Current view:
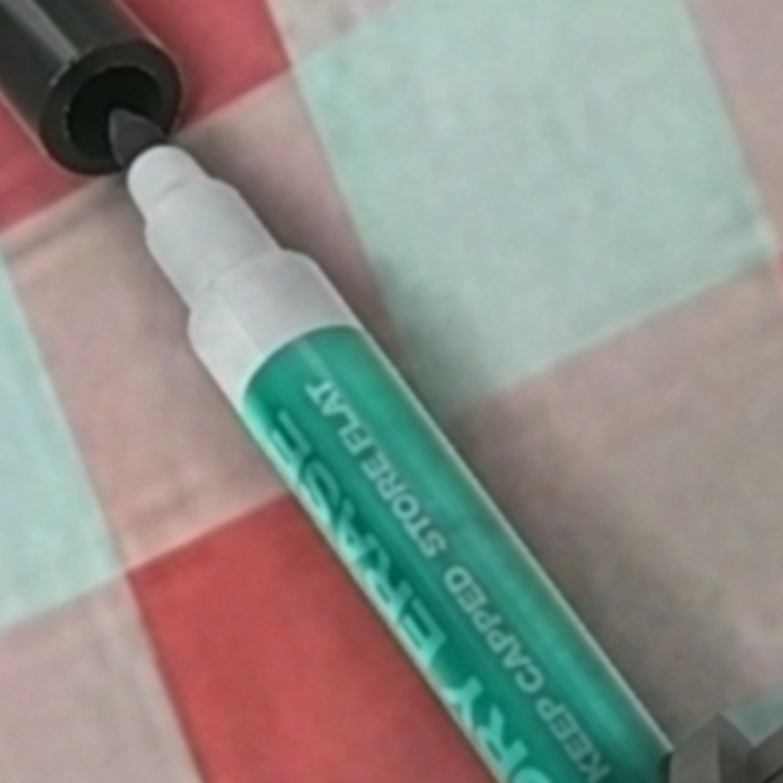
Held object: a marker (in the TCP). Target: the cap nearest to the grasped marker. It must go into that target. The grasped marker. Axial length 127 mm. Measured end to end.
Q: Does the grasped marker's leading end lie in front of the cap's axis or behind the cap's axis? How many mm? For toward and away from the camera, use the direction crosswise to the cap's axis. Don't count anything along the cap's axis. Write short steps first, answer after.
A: Leading end at (116,114), cap at (115,113)
Gap along the axis ≈ 1.7 mm
Pushed straight in, it lands at (106,102)
Its miss has a component of 13.2 px toward the viewer
Scale that way ≈ 7.51 px/mm
Offset = 13.2 / 7.51 = 1.8 mm
Answer: in front, 1.8 mm
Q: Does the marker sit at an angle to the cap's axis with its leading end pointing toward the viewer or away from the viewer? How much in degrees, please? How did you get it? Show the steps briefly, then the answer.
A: Leading end at (116,114)
50 mm back along its center line: (387,489)
If it were straight, that would be at (427,477)
The difference has a component of 14.5 px toward the viewer
At about 4.19 px/mm, that's 14.5 / 4.19 = 3.5 mm
Its tail end leans asin(3.5 / 50) = 4° that way, so its leading end points away from the viewer
Answer: away, 4 degrees
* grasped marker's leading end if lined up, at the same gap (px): (125,124)
